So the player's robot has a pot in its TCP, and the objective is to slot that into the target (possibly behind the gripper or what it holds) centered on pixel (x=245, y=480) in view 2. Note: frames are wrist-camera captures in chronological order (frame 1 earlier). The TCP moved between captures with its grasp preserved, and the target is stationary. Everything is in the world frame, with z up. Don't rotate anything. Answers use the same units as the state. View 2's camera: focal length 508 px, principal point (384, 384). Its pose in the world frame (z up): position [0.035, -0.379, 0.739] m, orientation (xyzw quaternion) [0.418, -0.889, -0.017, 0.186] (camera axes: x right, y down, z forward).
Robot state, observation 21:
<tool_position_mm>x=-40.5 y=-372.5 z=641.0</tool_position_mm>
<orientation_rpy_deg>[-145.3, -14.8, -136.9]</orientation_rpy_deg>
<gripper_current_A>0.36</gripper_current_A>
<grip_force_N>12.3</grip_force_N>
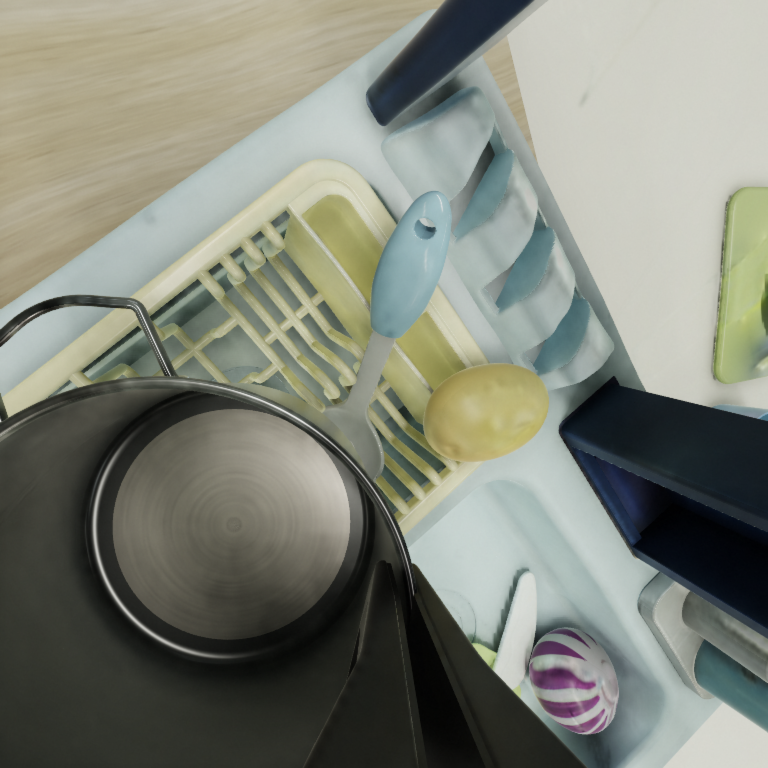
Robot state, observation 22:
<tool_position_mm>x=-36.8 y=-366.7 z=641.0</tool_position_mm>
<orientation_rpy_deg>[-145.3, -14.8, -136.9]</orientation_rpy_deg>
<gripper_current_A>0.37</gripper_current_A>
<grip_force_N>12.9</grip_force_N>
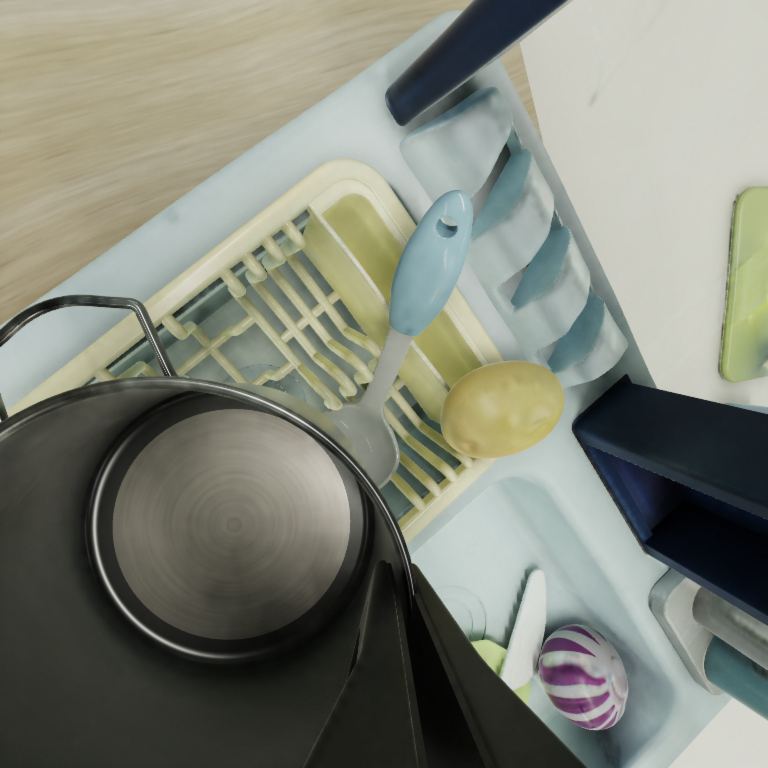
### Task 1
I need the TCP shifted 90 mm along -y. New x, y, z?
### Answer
x=-36.8 y=-456.7 z=641.0
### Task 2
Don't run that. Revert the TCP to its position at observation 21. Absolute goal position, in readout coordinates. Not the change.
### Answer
x=-40.5 y=-372.5 z=641.0
